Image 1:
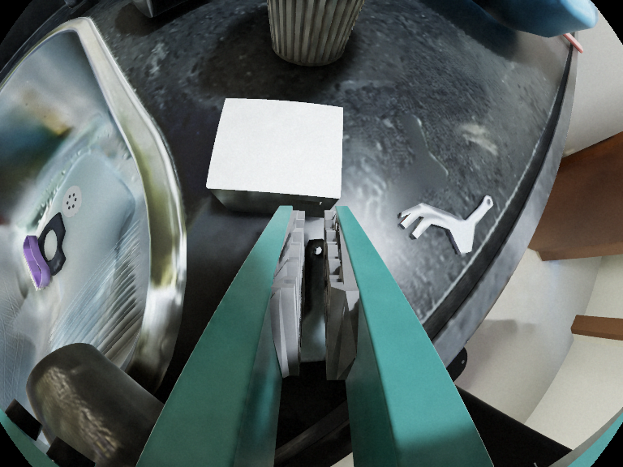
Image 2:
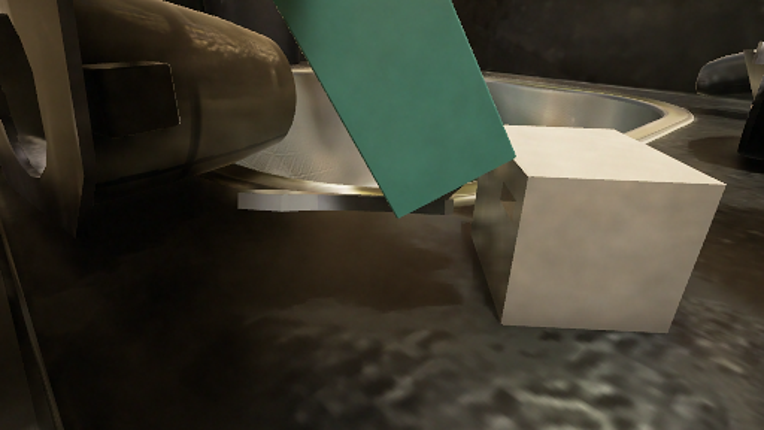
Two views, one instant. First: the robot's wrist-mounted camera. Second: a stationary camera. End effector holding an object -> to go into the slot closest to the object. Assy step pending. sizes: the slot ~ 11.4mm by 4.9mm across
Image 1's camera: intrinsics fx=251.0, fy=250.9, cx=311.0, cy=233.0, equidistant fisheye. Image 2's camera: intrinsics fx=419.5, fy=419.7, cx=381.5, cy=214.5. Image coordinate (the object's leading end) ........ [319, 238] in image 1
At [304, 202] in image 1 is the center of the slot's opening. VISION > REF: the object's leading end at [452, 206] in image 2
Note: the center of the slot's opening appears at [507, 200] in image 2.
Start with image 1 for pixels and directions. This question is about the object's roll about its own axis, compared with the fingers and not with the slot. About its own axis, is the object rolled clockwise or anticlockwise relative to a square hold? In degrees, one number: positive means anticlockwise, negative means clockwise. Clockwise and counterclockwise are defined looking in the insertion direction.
+13

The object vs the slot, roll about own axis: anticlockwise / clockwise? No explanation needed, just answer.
anticlockwise

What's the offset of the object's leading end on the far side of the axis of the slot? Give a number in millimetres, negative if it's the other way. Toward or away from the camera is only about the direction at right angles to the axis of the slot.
0.0

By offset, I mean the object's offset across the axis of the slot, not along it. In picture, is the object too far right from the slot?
Yes

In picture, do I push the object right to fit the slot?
No
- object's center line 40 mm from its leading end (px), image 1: [311, 350]
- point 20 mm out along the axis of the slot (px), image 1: [300, 258]
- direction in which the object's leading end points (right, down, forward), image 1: [0.07, -0.99, 0.13]
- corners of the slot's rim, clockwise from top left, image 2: [503, 180], [515, 199], [511, 221], [500, 200]
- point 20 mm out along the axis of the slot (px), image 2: [416, 196]
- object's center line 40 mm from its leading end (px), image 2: [261, 198]
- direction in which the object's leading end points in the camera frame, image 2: [1.00, 0.04, -0.02]
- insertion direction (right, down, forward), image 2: [1.00, 0.04, -0.02]
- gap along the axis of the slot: 12.7 mm
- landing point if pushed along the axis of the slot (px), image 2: [514, 208]
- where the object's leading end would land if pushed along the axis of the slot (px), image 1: [321, 203]
